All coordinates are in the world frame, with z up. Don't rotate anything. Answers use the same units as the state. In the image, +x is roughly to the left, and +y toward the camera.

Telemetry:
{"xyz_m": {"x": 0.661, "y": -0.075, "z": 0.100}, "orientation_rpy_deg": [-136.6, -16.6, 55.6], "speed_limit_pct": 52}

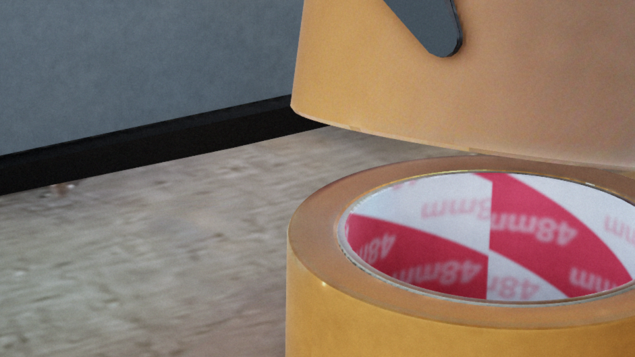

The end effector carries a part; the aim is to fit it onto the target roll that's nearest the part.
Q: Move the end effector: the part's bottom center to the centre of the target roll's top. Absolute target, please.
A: {"x": 0.661, "y": -0.074, "z": 0.076}
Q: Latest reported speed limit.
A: 52%
